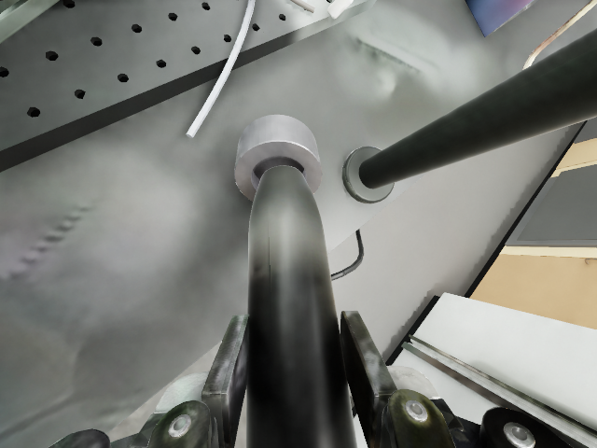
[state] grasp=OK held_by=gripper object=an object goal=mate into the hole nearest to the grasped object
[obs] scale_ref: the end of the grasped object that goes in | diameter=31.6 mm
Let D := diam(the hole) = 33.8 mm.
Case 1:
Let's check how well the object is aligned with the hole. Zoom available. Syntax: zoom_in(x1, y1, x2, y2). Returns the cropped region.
zoom_in(100, 50, 440, 390)
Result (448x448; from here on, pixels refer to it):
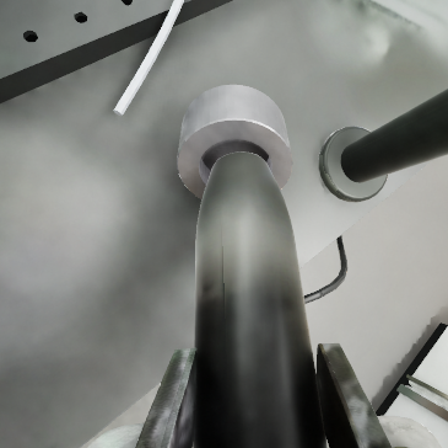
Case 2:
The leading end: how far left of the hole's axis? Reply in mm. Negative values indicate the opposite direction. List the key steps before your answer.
Leading end at (240, 168), hole at (235, 170)
Gap along the axis ≈ 2.7 mm
Pushed straight in, it lands at (240, 164)
Its miss has a component of 4.3 px right
Scale that way ≈ 2.19 px/mm
Offset = 4.3 / 2.19 = 2.0 mm
=> -2.0
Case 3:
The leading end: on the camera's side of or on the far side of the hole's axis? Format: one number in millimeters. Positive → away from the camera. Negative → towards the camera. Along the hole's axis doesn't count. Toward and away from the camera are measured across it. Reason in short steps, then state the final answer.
Leading end at (240, 168), hole at (235, 170)
Gap along the axis ≈ 2.7 mm
Pushed straight in, it lands at (240, 164)
Its miss has a component of 5.8 px towards the camera
Scale that way ≈ 1.69 px/mm
Offset = 5.8 / 1.69 = 3.4 mm
=> -3.4
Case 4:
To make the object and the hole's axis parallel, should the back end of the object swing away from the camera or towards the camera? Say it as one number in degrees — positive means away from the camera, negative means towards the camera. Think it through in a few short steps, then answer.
If it were straight, the object would be seen about 41° from end-on
It's seen about 52° from end-on
Its back end leans 52 - 41 = 11° away from the camera, so its leading end points towards the camera
=> -11
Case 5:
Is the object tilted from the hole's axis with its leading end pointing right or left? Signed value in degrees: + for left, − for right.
+1
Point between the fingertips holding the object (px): (256, 370)
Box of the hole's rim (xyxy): [198, 139, 272, 195]
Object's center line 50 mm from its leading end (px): (247, 276)
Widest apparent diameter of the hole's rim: 74 px
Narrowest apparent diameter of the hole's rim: 56 px
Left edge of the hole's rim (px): (198, 171)
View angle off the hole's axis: 42°
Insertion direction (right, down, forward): [-0.08, -0.79, 0.60]
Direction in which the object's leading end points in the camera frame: [-0.09, -0.89, 0.44]
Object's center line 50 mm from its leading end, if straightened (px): (245, 265)
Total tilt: 11°
